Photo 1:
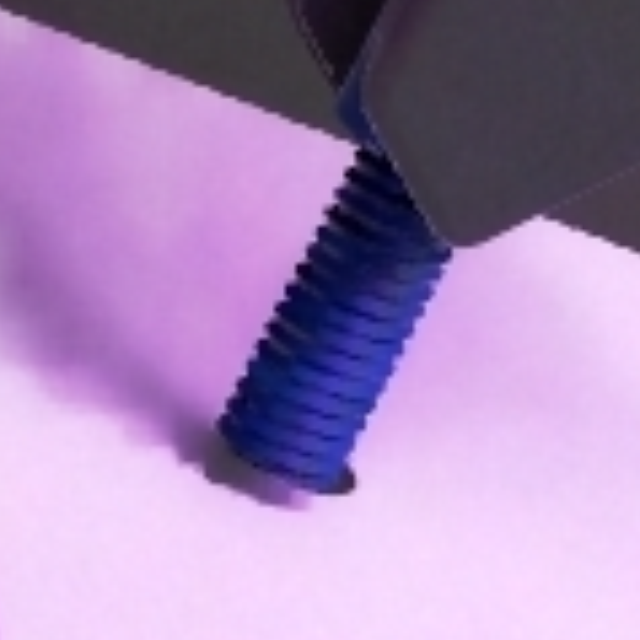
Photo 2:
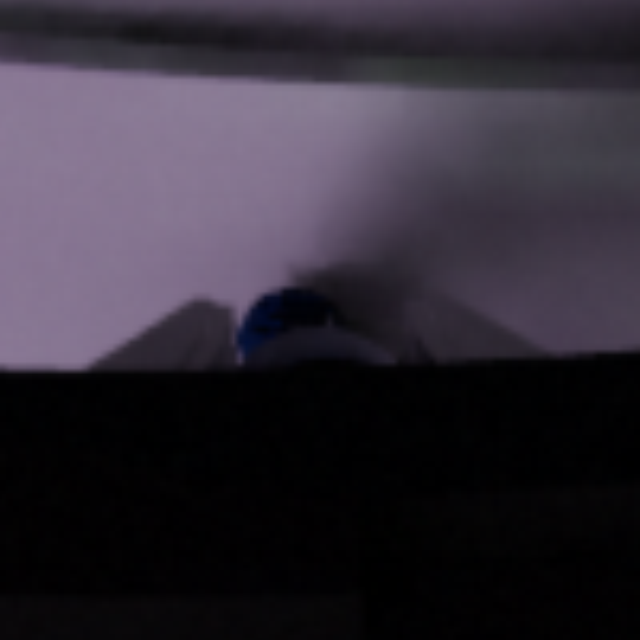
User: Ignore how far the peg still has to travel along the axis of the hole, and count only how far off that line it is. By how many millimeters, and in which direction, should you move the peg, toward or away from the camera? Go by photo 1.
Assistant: 6.3 mm away from the camera

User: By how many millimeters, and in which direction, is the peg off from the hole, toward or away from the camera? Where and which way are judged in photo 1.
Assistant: 6.3 mm toward the camera

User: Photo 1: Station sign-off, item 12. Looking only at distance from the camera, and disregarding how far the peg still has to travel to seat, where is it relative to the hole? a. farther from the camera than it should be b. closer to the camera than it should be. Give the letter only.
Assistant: b

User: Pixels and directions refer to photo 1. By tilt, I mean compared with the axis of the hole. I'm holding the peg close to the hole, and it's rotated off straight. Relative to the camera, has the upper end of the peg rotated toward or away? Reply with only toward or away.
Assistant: away

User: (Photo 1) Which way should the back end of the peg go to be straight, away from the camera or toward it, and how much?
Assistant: Toward the camera, 2 degrees.

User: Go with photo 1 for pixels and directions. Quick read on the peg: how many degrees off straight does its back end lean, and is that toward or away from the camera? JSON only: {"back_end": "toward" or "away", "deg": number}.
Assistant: {"back_end": "away", "deg": 2}

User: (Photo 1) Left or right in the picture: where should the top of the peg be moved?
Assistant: Right

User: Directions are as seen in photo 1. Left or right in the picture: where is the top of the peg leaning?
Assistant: Left

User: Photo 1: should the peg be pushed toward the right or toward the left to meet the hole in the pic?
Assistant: toward the right
